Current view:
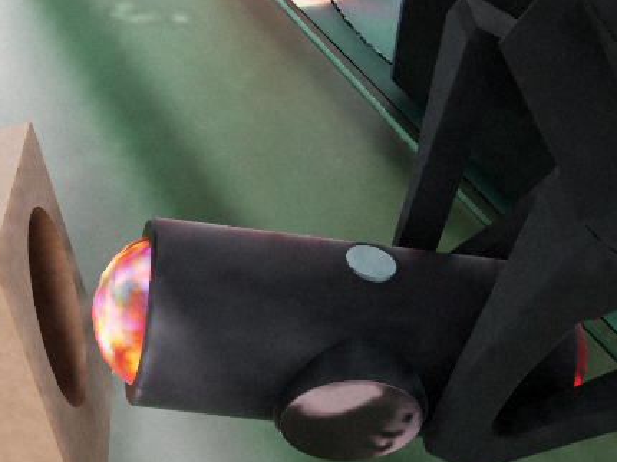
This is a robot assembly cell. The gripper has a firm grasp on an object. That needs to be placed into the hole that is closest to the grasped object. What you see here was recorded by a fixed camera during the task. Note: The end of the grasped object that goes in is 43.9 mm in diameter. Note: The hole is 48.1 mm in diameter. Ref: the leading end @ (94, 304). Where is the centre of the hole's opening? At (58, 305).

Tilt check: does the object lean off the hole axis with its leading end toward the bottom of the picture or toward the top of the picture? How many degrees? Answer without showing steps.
up, 18 deg
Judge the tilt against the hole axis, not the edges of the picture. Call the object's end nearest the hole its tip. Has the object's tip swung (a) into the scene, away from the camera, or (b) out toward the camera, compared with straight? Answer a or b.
b
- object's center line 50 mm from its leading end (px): (303, 329)
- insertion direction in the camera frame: [-0.97, 0.22, 0.14]
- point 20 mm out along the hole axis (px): (140, 288)
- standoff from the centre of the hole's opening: 8.8 mm
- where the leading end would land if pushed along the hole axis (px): (58, 312)
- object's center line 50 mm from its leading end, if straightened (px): (305, 260)
